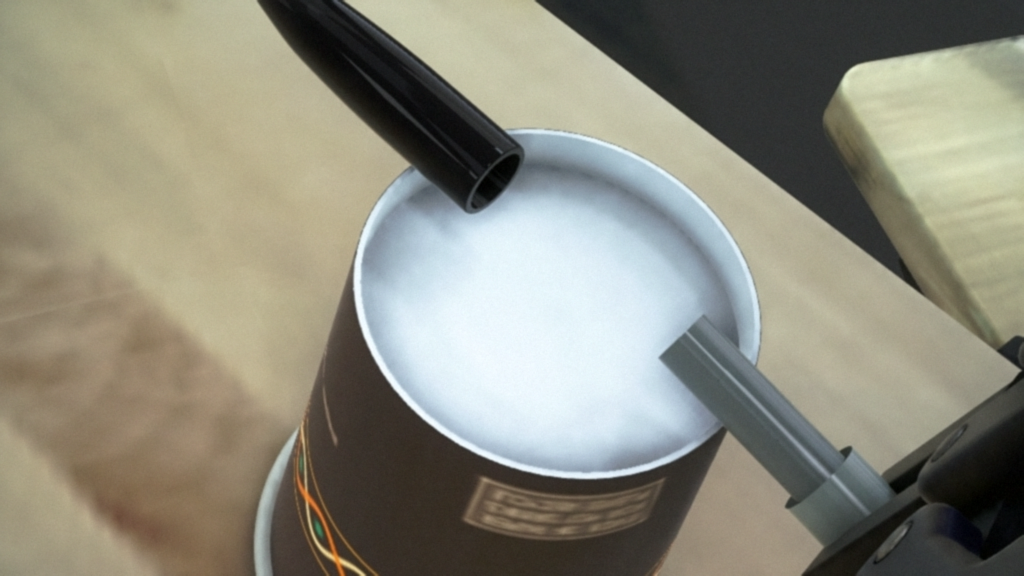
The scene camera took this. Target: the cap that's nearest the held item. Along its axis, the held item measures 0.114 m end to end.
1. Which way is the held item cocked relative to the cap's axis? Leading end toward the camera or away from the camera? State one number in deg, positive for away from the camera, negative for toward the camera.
-7
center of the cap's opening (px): (495, 181)
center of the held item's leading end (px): (680, 336)
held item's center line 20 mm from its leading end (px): (783, 440)
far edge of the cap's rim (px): (504, 188)
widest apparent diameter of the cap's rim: 70 px
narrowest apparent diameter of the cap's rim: 22 px
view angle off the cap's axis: 71 degrees
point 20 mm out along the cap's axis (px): (595, 268)
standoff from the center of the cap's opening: 35.4 mm
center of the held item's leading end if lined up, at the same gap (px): (677, 339)
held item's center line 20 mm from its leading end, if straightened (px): (792, 433)
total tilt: 9 degrees
